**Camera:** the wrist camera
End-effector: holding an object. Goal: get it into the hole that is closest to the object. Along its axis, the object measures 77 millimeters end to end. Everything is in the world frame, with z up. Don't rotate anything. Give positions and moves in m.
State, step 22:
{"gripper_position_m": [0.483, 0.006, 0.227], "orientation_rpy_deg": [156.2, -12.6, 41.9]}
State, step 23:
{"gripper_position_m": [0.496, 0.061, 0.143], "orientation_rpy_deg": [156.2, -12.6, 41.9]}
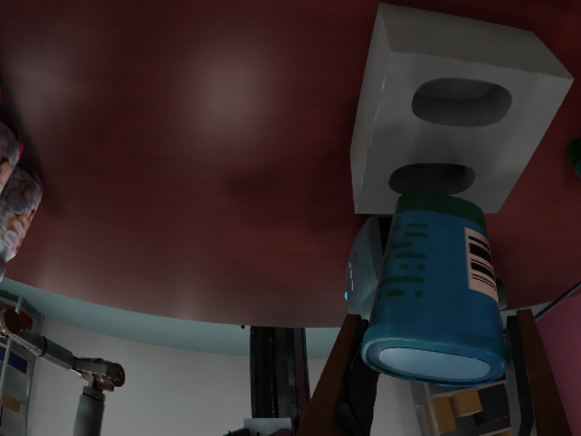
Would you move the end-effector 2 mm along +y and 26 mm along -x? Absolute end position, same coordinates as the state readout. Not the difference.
[0.470, 0.063, 0.143]

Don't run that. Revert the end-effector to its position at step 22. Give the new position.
[0.483, 0.006, 0.227]

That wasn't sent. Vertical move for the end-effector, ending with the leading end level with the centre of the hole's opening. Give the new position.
[0.496, 0.061, 0.128]
